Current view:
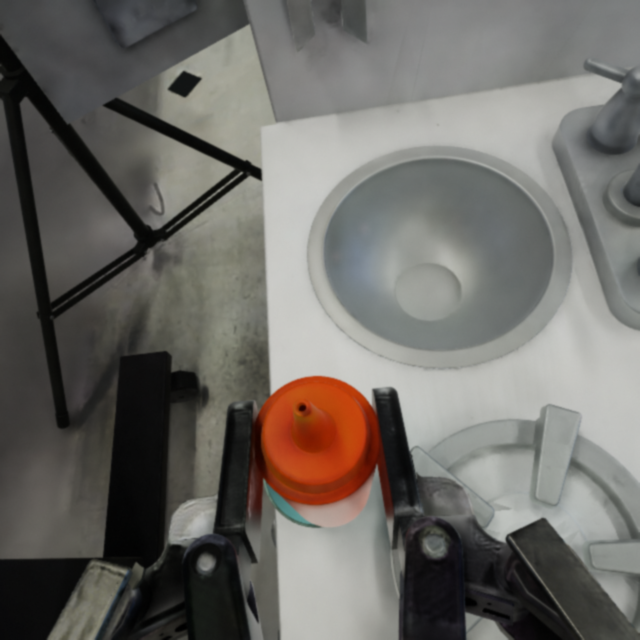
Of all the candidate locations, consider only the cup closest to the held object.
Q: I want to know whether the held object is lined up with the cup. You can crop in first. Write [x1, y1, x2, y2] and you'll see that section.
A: [230, 340, 480, 590]
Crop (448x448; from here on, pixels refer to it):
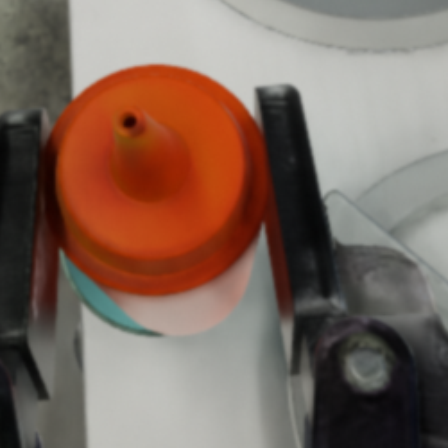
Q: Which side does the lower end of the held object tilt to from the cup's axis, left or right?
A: left
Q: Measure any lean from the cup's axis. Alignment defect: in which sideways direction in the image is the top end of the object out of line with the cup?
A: Right
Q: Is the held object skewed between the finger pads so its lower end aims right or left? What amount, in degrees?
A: right, 1°
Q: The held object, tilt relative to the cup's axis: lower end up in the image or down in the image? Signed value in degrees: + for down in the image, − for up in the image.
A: 1
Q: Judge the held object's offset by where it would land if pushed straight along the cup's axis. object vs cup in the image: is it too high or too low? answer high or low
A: low
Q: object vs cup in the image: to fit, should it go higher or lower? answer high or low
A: high
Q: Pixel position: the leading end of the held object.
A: (177, 257)
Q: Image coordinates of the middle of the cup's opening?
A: (155, 229)
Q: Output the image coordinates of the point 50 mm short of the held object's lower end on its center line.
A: (166, 216)
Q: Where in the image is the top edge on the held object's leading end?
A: (177, 183)
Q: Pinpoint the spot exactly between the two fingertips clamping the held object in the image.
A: (151, 126)
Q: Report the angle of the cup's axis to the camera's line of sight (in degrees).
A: 11°
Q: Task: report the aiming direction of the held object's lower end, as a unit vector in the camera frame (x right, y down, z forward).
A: [0.06, 0.43, 0.90]
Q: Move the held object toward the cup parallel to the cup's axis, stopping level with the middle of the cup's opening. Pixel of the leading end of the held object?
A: (178, 258)
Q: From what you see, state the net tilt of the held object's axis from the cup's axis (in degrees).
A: 4°
